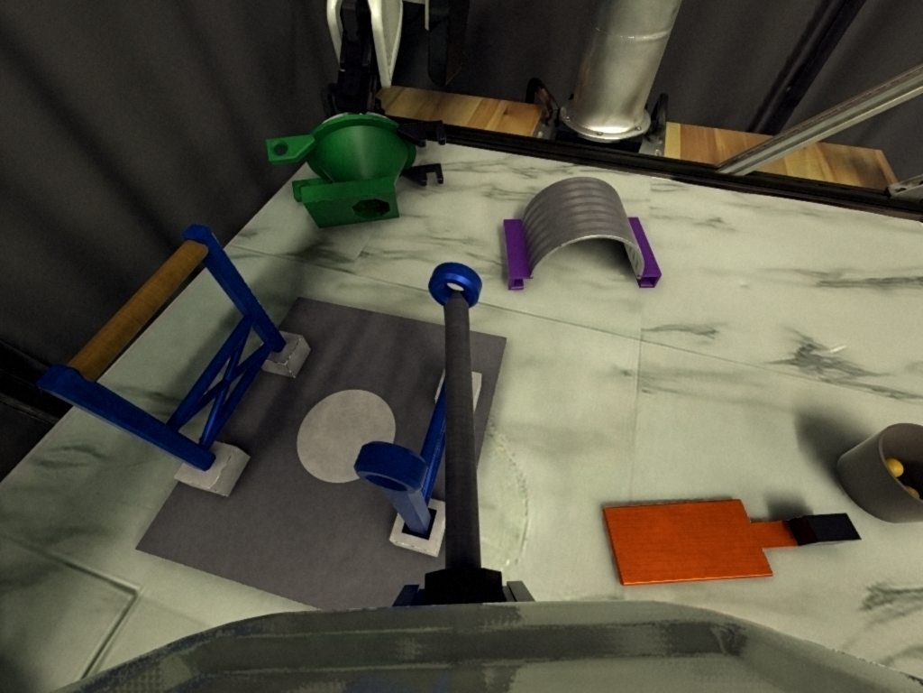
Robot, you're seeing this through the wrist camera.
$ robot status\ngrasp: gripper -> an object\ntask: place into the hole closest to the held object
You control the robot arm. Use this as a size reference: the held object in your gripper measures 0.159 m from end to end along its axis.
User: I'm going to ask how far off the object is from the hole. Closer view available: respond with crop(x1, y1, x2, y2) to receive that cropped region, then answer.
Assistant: crop(420, 250, 520, 350)
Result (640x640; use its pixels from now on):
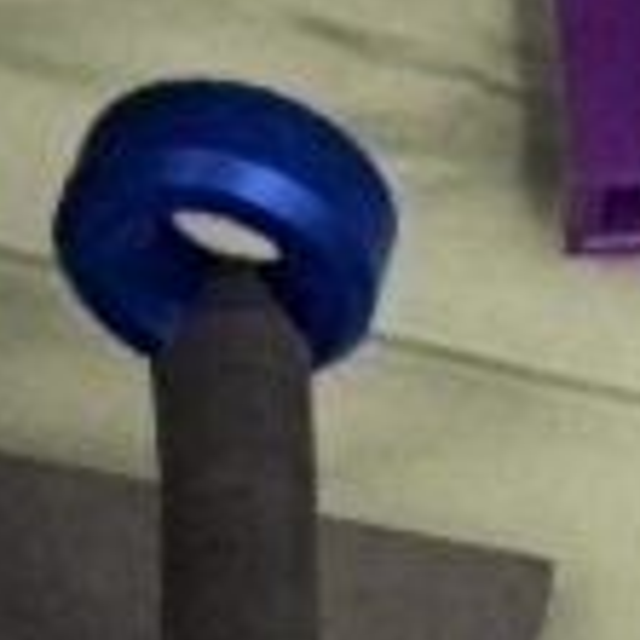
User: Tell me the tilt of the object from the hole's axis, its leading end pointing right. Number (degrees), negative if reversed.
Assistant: -15
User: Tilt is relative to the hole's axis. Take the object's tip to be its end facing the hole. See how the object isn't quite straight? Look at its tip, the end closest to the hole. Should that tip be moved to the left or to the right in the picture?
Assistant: Right
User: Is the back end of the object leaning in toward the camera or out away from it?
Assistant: toward
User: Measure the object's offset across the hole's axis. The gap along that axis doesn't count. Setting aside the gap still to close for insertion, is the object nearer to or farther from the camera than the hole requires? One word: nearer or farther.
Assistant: nearer
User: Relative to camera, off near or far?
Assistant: Near
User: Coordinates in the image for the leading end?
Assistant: [233, 275]
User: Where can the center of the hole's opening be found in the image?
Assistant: [206, 288]
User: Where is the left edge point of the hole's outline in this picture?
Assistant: [111, 254]
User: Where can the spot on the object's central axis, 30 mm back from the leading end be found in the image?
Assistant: [240, 572]
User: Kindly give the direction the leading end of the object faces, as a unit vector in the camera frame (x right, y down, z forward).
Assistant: [-0.03, -0.81, 0.58]
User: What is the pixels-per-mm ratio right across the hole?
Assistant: 12.1
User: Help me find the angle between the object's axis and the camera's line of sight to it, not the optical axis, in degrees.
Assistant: 46°
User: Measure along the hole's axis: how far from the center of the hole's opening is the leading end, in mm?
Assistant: 1.7 mm
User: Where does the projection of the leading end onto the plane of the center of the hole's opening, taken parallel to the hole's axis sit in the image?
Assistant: [238, 260]
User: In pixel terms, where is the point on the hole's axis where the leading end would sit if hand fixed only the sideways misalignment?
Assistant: [201, 303]
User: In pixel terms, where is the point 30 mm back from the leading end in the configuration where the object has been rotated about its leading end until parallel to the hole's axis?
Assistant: [131, 569]
